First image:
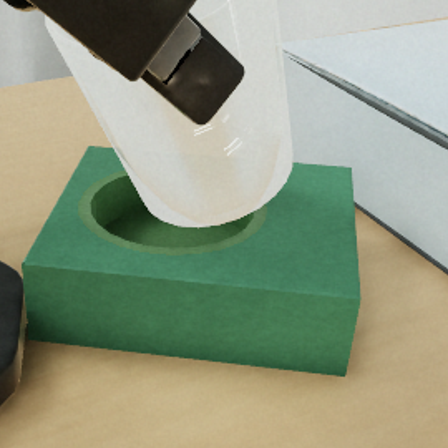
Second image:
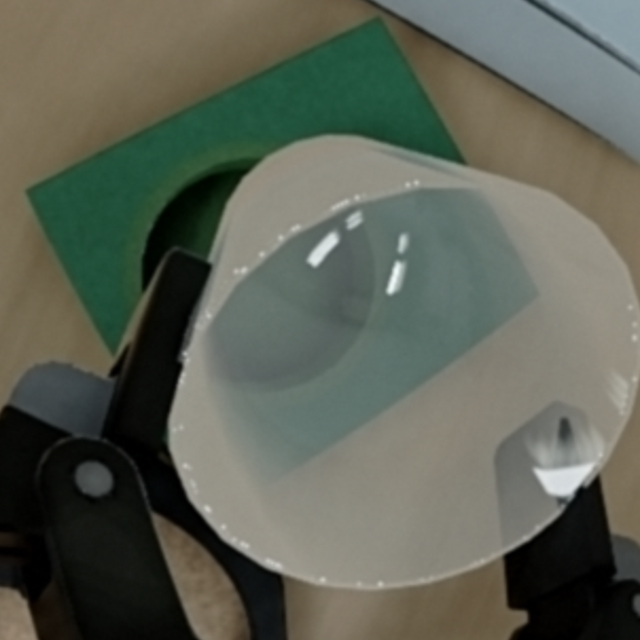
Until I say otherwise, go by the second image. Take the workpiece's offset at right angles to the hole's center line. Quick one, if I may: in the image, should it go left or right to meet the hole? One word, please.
left

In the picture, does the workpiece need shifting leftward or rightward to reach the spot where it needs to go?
It needs shifting leftward.

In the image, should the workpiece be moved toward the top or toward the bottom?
Bottom

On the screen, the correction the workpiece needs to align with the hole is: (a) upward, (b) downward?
(b) downward

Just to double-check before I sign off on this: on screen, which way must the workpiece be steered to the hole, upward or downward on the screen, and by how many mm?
Downward, 6.3 mm

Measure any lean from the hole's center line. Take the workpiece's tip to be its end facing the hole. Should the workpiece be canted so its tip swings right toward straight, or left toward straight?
Left

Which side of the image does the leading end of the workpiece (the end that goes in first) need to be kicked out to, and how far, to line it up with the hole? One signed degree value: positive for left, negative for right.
5°

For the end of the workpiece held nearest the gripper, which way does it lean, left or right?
left

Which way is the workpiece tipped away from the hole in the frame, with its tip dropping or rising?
rising

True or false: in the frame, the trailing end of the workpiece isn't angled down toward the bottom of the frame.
False

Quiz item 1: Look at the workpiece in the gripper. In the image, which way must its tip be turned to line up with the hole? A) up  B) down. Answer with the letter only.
B
